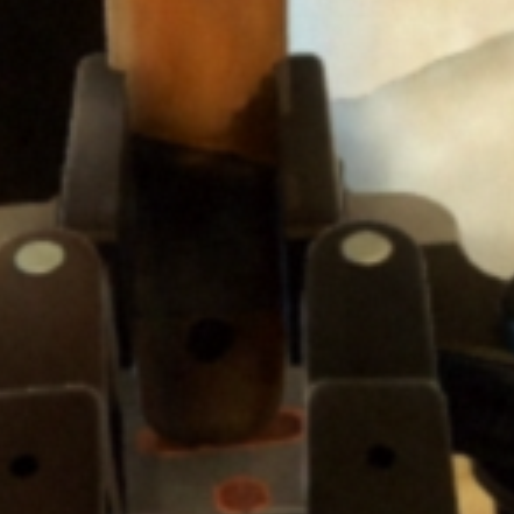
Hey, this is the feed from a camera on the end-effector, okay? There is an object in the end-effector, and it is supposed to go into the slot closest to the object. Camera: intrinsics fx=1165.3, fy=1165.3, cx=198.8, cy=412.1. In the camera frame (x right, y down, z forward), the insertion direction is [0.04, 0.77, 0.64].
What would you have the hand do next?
Move the object 2.5 mm right and 2.2 mm to the far side. Then slide it straight in.
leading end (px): (212, 433)
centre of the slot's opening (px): (228, 430)
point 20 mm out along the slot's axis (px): (224, 329)
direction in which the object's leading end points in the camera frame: [0.04, 0.78, 0.62]
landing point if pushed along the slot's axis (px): (212, 439)
